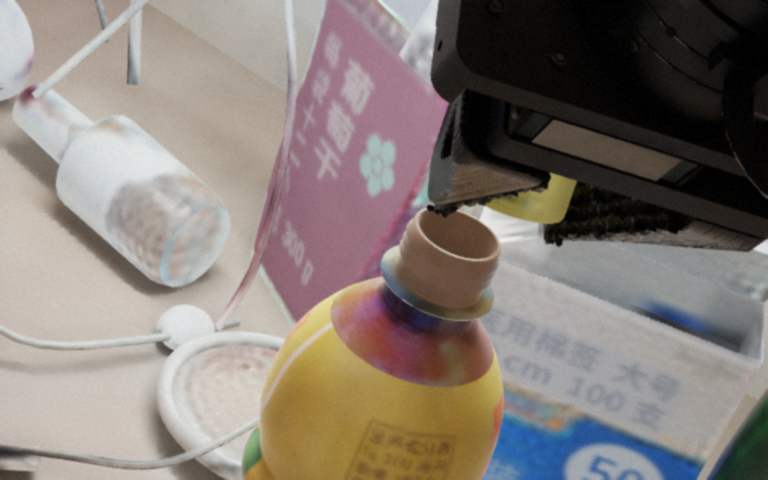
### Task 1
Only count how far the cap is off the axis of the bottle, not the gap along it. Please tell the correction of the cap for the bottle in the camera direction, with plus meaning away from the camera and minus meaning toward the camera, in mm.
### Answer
+15.3 mm

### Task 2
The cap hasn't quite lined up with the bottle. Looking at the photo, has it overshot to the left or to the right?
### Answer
It has overshot to the right.

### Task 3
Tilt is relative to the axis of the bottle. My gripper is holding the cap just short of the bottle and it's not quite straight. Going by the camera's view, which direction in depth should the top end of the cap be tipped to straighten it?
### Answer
Toward the camera

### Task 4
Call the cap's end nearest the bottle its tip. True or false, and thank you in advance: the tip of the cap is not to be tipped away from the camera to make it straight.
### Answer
False

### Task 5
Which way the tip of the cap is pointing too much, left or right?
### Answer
It points too much to the right.

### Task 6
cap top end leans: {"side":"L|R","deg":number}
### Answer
{"side":"L","deg":3}

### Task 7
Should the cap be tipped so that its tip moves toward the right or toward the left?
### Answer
Its tip should move toward the left.
